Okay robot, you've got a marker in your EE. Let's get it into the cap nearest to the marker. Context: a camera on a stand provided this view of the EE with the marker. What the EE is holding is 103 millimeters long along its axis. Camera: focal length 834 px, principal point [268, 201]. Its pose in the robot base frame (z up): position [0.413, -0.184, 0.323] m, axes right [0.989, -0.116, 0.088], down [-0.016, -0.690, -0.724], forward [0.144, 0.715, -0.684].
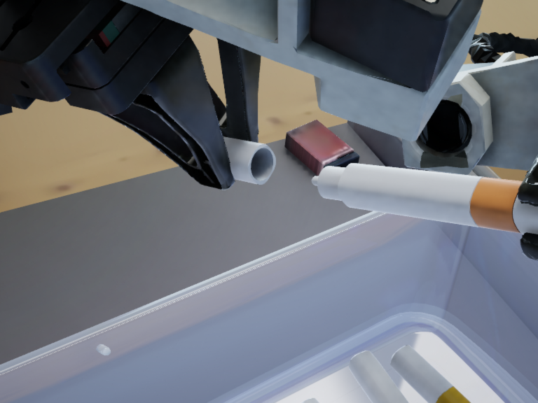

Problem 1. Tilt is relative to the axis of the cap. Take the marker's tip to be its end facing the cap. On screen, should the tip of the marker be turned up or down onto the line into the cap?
up

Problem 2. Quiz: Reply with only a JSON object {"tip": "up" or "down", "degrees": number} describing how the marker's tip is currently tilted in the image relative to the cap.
{"tip": "down", "degrees": 3}

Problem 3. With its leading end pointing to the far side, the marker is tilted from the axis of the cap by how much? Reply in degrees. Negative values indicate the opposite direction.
+2

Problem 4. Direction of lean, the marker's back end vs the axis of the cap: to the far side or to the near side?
near side

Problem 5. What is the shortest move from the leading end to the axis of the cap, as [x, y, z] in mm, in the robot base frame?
[-1.6, 0.0, 2.8]

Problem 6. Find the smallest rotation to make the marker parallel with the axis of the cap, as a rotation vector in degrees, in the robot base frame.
[3, 3, 0]

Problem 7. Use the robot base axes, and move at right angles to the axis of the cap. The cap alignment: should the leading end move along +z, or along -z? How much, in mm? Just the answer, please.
3 mm +z

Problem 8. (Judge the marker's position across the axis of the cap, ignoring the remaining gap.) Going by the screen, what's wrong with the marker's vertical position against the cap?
It's low

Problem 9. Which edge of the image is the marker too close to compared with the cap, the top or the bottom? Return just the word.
bottom

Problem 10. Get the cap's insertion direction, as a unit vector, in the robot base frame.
[-0.64, 0.67, -0.38]

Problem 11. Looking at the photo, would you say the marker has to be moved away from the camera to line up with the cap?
No

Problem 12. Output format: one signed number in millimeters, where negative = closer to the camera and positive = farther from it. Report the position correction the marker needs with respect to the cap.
-3

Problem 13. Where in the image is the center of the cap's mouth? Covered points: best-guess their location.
[262, 164]

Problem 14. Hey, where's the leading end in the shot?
[312, 180]

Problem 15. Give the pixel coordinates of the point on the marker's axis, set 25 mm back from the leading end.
[376, 188]

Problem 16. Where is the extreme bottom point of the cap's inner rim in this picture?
[258, 180]

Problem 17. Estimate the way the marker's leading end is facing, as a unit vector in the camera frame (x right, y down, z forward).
[-0.73, -0.12, 0.67]

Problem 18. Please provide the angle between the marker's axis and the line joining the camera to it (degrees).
51

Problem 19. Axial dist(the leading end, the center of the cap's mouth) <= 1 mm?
no

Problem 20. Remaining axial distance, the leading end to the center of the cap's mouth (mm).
20 mm

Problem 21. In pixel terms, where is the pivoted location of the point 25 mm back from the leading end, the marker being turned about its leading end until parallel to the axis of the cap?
[377, 193]

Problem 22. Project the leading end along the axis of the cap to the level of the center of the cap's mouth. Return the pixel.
[266, 170]

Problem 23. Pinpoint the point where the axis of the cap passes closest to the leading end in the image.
[308, 173]
